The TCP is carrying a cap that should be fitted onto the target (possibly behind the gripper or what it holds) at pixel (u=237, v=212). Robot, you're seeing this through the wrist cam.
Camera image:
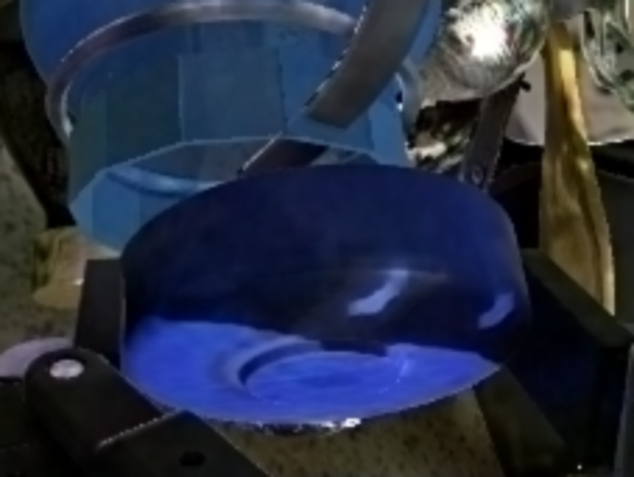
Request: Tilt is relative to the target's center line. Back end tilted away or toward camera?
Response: toward

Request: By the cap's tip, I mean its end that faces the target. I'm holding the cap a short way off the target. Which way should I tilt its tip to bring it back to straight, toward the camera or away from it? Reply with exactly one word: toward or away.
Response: toward

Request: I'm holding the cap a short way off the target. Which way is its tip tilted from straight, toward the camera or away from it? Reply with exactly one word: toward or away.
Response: away

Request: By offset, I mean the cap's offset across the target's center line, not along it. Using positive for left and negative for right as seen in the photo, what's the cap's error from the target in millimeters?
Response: -13.4 mm

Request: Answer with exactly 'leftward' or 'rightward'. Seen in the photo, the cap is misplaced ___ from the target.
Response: rightward

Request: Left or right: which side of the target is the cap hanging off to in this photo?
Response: right
